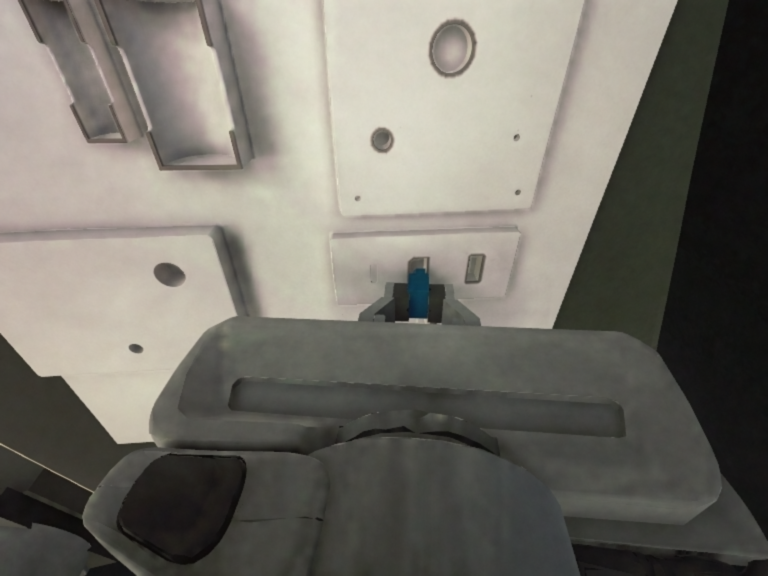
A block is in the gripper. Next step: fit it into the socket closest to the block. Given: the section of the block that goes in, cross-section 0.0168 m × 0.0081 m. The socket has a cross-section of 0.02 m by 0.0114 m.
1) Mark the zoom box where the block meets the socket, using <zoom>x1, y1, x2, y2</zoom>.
<zoom>380, 220, 480, 320</zoom>
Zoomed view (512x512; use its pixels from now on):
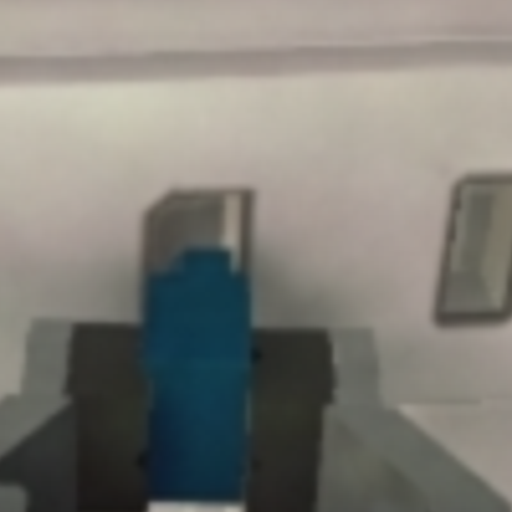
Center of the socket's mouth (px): [194, 265]
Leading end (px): [200, 303]
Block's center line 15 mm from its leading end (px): [198, 375]
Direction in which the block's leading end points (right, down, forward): [0.10, -0.59, 0.80]
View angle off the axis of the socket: 35 degrees
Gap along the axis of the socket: 3.5 mm
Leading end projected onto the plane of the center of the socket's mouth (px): [196, 288]
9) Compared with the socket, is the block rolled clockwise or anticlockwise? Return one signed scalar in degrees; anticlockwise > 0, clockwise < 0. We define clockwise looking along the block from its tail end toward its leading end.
3
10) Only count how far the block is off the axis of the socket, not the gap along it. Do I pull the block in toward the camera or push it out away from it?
Pull it in toward the camera, 3.4 mm.
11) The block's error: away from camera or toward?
Away from the camera.
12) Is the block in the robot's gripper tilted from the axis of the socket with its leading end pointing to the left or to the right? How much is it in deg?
10 degrees right
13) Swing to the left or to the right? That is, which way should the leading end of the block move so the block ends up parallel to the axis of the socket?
Left
